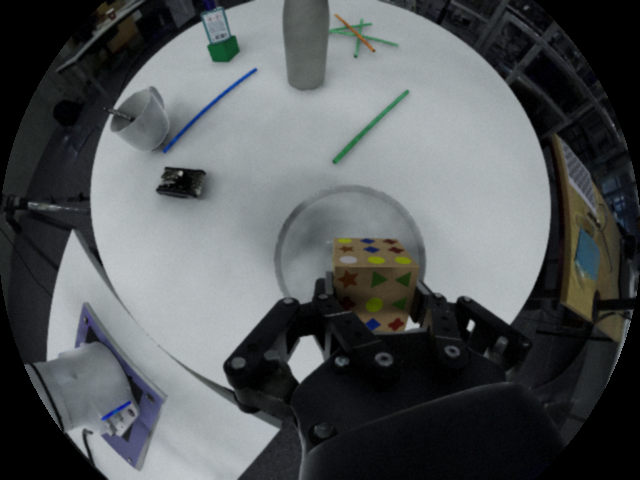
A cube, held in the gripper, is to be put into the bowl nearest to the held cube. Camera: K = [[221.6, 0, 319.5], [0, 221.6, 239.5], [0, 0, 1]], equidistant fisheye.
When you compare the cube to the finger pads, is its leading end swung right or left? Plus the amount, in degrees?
0°
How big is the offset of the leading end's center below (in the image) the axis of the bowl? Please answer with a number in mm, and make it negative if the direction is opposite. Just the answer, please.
8
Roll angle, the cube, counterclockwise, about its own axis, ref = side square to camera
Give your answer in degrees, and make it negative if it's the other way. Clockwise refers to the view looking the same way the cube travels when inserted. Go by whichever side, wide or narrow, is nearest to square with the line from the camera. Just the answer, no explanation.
-20
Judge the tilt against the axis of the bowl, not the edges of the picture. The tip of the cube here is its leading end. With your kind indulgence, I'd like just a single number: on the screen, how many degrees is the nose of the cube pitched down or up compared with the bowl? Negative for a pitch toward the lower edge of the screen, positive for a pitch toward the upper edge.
+29°
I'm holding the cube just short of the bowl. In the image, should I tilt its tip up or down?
Down
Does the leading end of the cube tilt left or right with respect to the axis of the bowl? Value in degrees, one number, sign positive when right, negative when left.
4
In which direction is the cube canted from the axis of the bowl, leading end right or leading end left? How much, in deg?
Right, 4°
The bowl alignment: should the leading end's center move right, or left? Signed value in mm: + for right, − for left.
-3
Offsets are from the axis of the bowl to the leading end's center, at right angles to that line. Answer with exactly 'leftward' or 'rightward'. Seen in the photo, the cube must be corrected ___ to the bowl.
leftward
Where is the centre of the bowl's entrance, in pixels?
(354, 259)
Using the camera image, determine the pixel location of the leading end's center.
(362, 267)
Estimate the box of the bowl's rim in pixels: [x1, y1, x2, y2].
[277, 188, 422, 335]
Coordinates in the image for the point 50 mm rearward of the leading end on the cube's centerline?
(373, 299)
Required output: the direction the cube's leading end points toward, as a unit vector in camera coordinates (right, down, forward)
[0.04, -0.32, 0.95]
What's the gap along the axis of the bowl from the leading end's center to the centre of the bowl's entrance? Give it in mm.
Can't tell exactly from nearly end-on: probably 9 to 31 mm. A side view would settle it.
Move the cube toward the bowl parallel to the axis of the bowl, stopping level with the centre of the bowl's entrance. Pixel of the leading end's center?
(358, 268)
